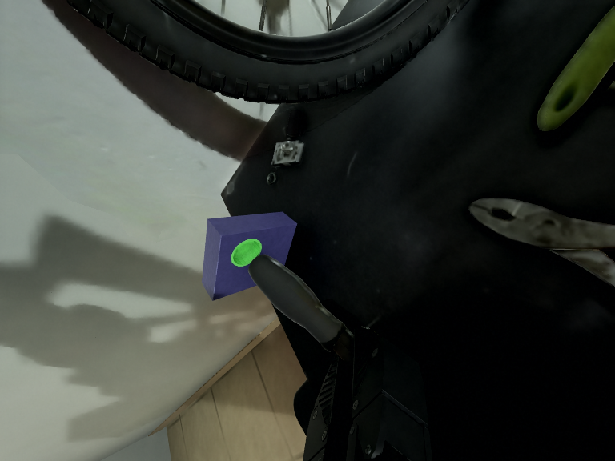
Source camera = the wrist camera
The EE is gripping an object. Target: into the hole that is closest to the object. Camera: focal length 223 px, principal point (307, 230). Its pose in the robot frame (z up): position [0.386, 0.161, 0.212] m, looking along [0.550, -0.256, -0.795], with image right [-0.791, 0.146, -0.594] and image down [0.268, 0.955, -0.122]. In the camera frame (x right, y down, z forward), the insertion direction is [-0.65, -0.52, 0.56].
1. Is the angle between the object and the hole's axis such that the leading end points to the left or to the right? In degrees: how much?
left, 3°
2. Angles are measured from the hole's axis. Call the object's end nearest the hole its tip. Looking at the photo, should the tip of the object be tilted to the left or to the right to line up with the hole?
To the right.
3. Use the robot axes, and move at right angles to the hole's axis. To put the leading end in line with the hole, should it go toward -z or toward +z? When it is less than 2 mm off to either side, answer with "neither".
+z
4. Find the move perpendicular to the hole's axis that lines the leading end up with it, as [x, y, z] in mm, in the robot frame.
[-3.6, -3.3, 9.2]
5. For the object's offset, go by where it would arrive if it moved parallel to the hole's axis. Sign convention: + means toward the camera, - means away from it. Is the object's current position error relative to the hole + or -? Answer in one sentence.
The error is -.
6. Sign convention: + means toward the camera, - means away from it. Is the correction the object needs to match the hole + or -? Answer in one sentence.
The correction is +.
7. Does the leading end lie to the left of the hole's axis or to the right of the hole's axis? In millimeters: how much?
right, 1 mm
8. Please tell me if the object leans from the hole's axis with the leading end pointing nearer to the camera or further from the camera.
nearer
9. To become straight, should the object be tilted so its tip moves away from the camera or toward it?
It should be tilted so its tip moves away from the camera.
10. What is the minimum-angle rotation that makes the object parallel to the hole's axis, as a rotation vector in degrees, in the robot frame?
[6, 5, 2]
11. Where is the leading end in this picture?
(255, 261)
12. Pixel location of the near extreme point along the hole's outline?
(240, 245)
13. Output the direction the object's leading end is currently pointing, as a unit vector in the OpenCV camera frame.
[-0.71, -0.55, 0.44]
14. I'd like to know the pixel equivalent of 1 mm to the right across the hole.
1.1
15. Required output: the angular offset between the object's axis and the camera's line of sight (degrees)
59°
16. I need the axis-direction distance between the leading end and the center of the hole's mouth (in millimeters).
7 mm
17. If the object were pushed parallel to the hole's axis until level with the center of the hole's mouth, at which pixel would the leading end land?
(252, 257)
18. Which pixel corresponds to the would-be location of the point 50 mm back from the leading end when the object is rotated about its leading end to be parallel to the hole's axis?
(285, 295)
